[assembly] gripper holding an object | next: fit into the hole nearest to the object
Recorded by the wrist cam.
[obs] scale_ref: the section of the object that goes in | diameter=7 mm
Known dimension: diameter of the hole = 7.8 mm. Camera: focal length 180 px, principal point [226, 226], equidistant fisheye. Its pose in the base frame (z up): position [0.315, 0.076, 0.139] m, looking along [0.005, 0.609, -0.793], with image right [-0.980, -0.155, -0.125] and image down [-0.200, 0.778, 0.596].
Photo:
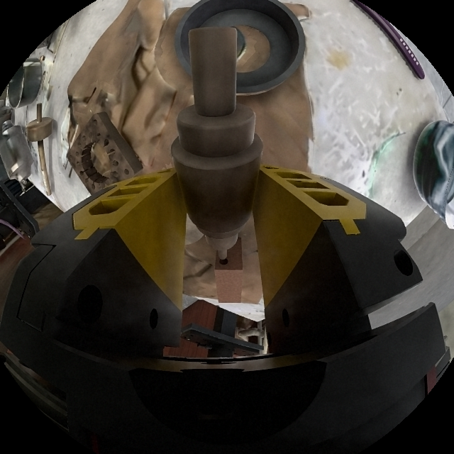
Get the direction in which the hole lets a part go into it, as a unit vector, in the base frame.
[-0.18, 0.98, 0.00]
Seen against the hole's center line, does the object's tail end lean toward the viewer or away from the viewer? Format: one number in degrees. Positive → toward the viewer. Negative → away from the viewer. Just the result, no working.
20.1
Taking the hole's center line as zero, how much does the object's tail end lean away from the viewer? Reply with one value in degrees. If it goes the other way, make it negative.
-20.1
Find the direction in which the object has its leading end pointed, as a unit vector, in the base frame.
[-0.11, 0.93, -0.34]
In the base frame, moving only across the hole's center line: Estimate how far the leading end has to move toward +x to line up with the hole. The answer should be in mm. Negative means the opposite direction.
-0.7
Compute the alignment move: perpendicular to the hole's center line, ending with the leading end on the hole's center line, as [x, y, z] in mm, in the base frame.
[-0.7, -0.1, 1.4]
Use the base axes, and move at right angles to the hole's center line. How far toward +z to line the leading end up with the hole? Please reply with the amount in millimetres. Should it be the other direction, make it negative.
1.4
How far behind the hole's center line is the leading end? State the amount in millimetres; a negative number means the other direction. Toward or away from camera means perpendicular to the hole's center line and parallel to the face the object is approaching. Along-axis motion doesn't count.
1.5
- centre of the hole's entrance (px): [223, 261]
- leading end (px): [222, 255]
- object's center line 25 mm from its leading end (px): [222, 241]
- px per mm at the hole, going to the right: 1.2
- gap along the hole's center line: 5.2 mm
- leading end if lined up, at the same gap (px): [223, 257]
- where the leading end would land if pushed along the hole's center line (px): [223, 260]
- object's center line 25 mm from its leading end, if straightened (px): [221, 232]
